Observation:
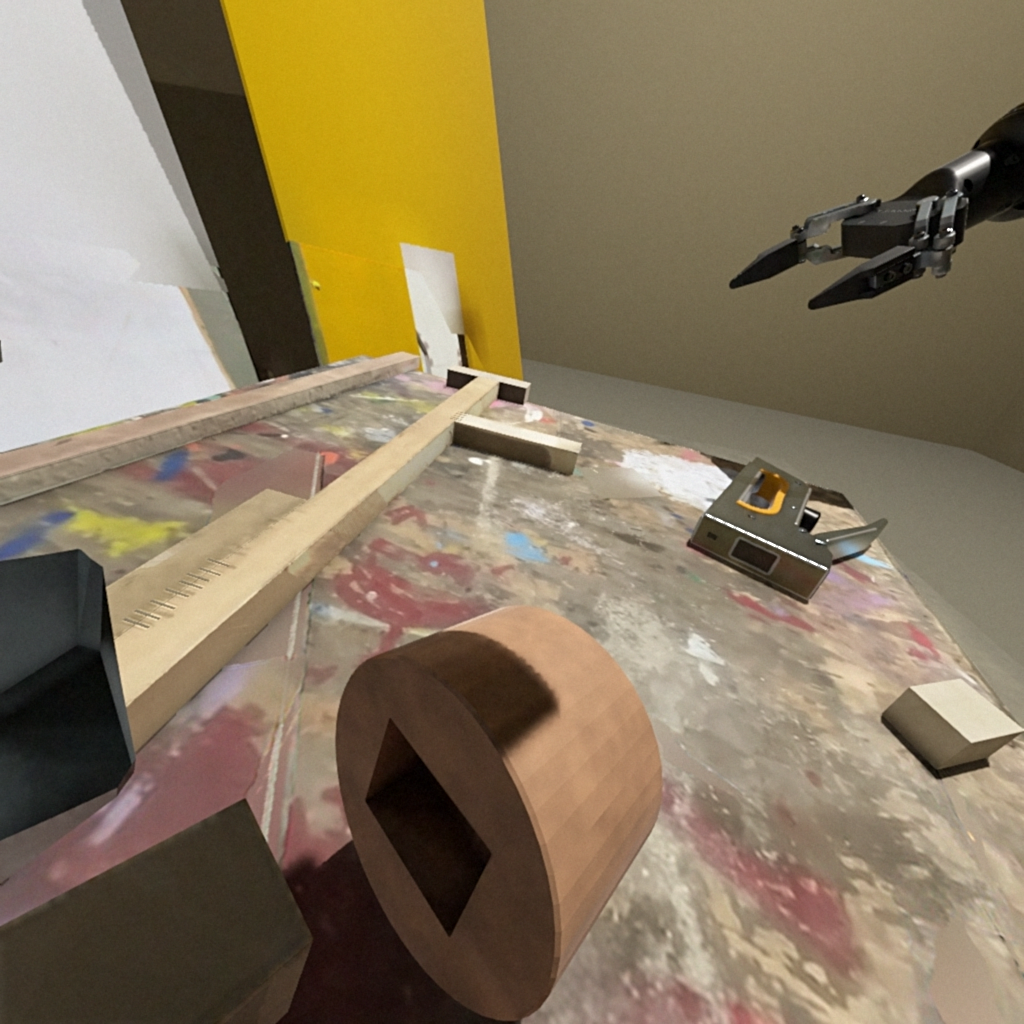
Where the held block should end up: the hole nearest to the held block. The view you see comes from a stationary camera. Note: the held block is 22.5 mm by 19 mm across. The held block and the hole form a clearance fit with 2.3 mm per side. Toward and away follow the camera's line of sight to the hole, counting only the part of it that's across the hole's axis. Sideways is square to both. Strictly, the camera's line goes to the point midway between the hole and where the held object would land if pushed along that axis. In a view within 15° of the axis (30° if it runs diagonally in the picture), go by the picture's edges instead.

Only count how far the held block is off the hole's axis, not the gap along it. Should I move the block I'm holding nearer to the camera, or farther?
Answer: I should move it nearer.

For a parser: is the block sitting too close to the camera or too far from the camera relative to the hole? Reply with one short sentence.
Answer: It is too far from the camera.

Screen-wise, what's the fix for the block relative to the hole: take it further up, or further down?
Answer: Take it further down on the screen.

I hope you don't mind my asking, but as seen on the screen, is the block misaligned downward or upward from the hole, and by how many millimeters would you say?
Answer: Upward, 4.3 mm

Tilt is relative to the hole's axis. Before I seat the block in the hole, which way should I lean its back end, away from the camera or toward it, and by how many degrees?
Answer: Away from the camera, by 3 degrees.
